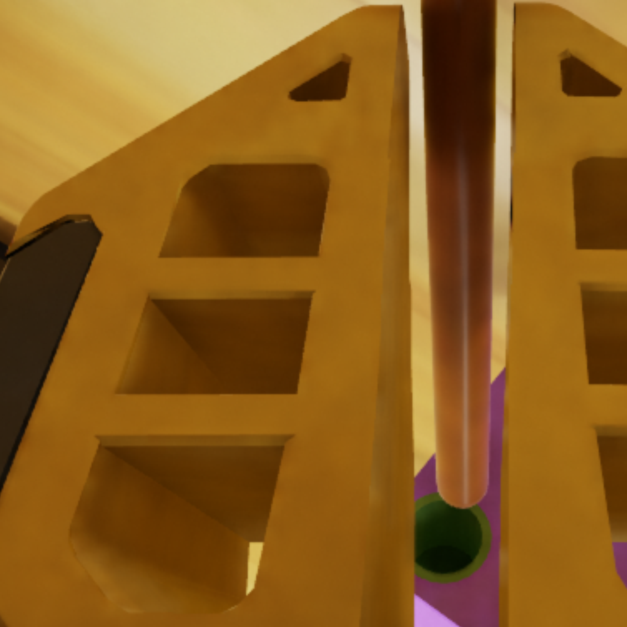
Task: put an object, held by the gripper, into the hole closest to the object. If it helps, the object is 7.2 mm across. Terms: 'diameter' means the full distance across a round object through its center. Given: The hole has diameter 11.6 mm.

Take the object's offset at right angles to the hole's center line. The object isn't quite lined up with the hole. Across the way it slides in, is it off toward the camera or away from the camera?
toward
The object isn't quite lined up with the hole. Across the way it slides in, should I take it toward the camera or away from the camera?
away
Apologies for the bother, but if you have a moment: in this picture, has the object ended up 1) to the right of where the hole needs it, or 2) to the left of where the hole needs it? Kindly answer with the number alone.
1
